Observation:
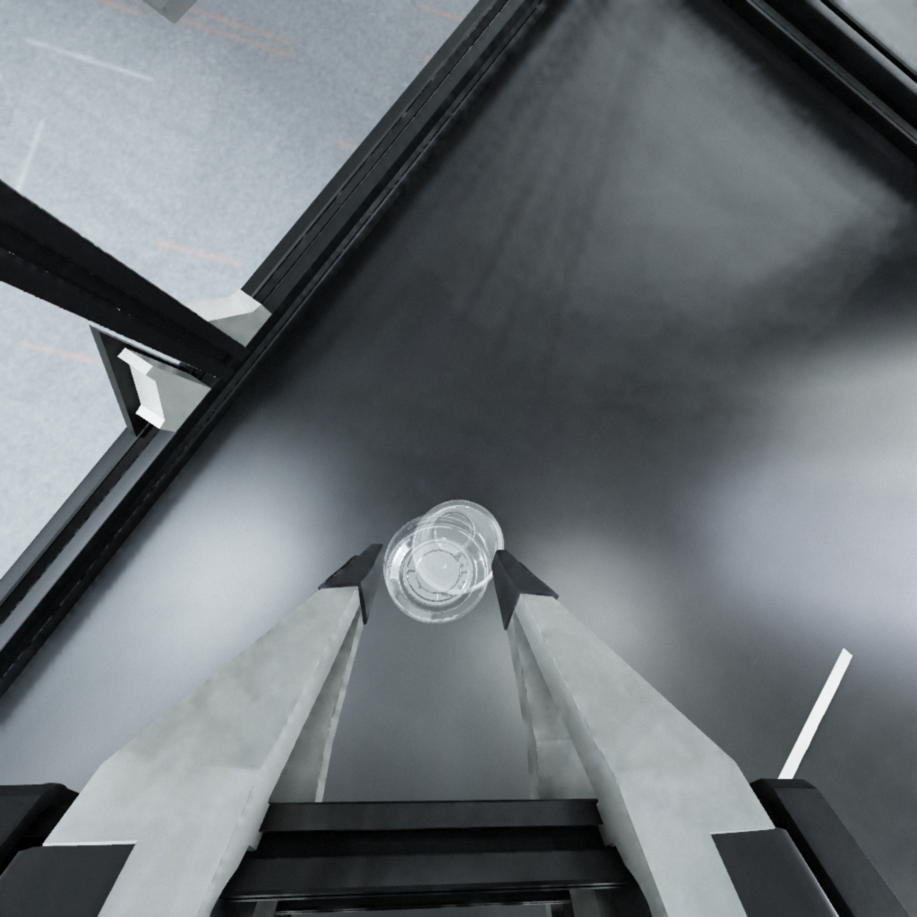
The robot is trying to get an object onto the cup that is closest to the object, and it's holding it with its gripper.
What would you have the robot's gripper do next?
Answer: Swing the object's tail end 3 degrees to the right and 6 degrees toward the viewer, pivoting on its leading end. Shift the object 11.2 mm to the right and 4.2 mm toward the viewer. Then guide it straight on.
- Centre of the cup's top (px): (458, 547)
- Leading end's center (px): (437, 566)
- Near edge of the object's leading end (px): (425, 514)
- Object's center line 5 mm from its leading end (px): (437, 571)
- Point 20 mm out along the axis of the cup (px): (463, 559)
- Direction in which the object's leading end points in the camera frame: [-0.07, -0.07, 0.99]
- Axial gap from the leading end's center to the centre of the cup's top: 6.8 mm
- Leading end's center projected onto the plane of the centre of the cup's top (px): (437, 562)
